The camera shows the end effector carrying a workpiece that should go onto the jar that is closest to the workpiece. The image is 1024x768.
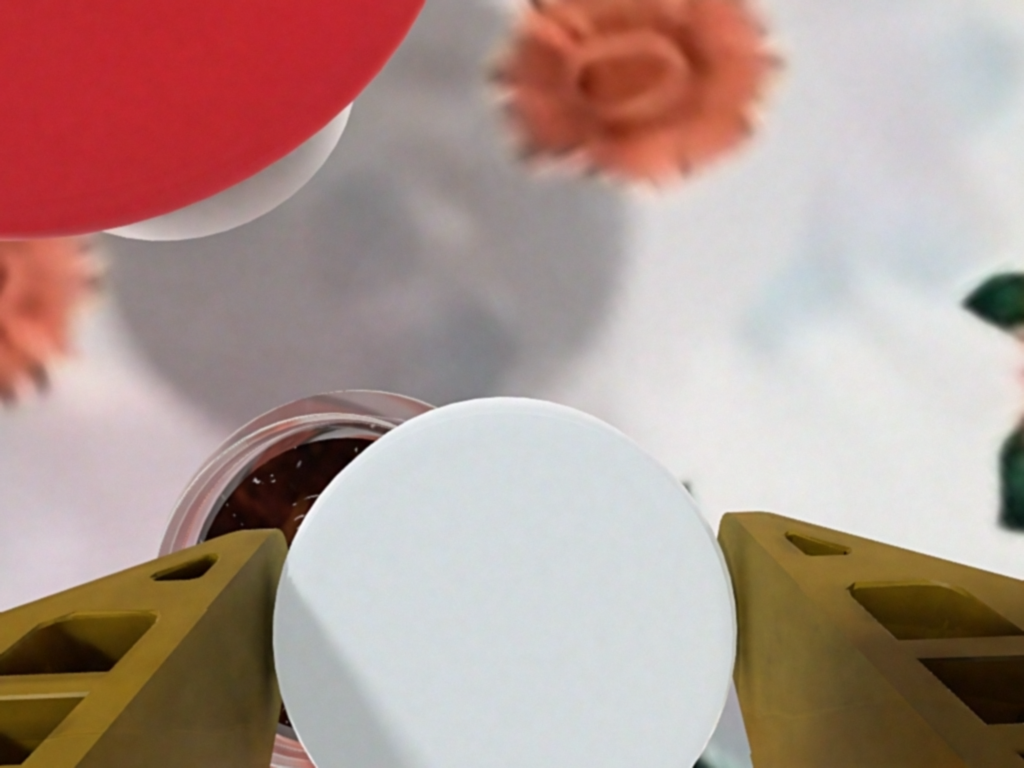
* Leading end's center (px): (505, 607)
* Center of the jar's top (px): (324, 584)
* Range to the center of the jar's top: 11.5 cm
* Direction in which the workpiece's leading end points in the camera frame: [-0.02, -0.03, 1.00]
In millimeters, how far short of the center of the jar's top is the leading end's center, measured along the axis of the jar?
Can't tell exactly when looking along the axis: roughly 3 to 16 mm. A look from the side would help.
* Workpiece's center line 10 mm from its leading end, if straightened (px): (506, 615)
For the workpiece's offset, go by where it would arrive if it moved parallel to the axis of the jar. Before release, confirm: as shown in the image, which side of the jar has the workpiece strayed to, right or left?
Right
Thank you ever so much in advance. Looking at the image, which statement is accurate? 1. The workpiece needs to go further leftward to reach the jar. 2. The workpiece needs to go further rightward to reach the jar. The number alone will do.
1
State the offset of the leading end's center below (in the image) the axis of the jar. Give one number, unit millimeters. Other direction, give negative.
2.5
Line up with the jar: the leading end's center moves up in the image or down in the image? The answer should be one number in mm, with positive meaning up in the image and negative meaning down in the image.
2.5
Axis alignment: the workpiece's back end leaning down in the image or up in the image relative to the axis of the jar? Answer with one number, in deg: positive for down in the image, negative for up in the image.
13.6
